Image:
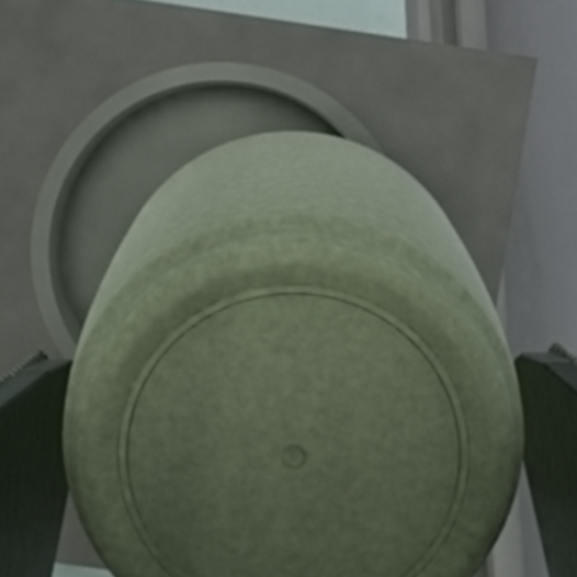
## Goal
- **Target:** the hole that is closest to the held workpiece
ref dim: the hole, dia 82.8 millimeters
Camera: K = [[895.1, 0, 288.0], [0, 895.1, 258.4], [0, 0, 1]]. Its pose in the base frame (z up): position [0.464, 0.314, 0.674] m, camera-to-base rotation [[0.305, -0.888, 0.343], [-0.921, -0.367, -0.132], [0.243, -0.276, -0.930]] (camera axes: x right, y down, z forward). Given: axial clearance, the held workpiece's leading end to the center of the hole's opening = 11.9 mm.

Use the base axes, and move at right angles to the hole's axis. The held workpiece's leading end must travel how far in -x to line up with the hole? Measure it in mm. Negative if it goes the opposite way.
-5
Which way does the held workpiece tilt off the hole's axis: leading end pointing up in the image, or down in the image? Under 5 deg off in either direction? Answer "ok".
ok
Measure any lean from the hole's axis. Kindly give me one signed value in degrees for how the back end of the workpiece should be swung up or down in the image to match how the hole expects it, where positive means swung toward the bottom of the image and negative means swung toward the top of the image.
-2°
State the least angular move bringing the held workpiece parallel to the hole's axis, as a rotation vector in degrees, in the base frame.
[0, 2, 0]
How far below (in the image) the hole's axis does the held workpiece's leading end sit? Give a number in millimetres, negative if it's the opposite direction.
12
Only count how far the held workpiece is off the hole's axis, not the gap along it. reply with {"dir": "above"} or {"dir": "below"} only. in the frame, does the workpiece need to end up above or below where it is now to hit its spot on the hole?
{"dir": "above"}
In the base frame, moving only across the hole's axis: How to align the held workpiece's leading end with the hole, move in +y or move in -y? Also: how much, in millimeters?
+y, 20 mm
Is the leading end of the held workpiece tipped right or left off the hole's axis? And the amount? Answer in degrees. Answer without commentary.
0 deg
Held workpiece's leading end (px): [291, 313]
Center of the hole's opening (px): [221, 256]
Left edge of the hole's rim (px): [48, 256]
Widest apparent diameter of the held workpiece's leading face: 361 px
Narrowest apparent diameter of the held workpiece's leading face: 353 px
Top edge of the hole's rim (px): [220, 80]
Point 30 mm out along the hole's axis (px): [211, 269]
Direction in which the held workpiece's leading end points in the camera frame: [0.00, -0.12, 0.99]
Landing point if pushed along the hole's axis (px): [291, 306]
